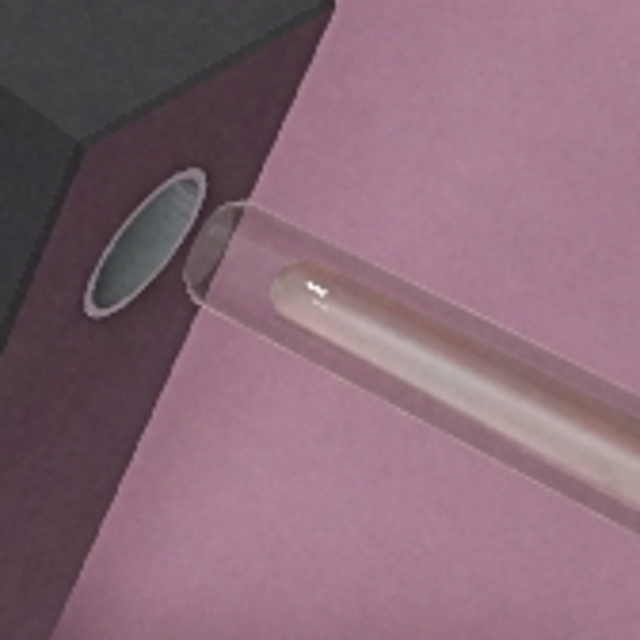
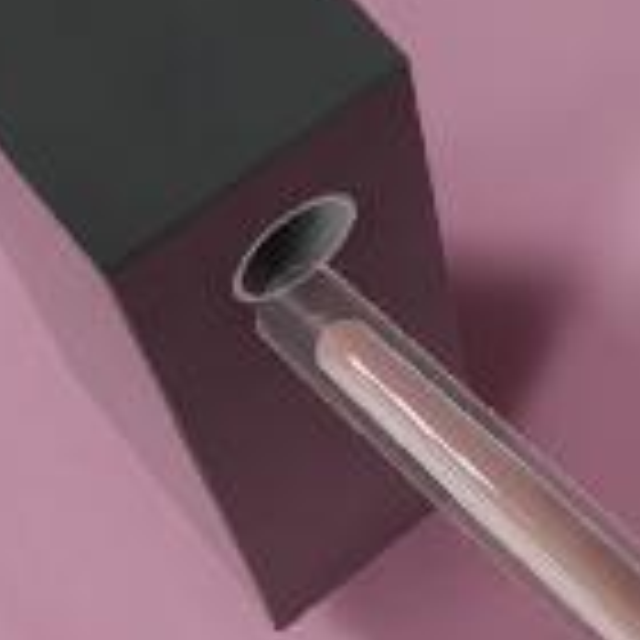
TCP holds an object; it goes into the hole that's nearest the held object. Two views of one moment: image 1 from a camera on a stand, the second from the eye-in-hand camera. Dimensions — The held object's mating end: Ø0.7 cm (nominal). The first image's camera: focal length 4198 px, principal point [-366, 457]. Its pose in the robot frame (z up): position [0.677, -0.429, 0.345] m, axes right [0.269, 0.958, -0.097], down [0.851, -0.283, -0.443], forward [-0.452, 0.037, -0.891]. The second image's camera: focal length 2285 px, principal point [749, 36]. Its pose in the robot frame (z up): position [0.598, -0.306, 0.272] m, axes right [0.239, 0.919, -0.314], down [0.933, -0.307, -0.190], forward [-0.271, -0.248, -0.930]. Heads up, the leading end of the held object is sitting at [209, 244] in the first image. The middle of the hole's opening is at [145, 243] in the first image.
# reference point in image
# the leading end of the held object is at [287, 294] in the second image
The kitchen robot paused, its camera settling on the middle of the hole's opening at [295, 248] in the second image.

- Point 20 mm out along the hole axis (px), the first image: [399, 437]
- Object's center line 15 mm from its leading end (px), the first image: [428, 356]
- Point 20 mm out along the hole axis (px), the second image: [458, 438]
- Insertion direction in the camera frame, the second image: [-0.67, -0.65, 0.36]
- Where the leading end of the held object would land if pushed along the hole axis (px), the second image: [244, 244]
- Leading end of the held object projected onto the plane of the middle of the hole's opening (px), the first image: [141, 193]
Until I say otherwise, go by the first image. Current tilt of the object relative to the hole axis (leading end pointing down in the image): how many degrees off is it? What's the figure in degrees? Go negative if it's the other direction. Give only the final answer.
9
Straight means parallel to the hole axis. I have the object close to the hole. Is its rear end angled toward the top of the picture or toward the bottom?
Top
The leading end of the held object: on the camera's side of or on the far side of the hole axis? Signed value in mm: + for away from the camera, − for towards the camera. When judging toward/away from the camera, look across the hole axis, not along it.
-6.4
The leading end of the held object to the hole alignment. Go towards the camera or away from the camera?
Away
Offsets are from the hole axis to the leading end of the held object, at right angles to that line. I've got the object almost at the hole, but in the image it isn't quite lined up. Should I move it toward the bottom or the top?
bottom
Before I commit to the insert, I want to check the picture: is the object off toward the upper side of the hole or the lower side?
It's off toward the upper side in the picture.
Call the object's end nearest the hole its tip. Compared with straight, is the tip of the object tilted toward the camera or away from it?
The tip is tilted 2° away from the camera.
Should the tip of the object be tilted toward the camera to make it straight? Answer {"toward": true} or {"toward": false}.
{"toward": true}
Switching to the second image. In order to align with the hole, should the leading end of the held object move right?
Yes
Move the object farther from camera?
Yes
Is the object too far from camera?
No
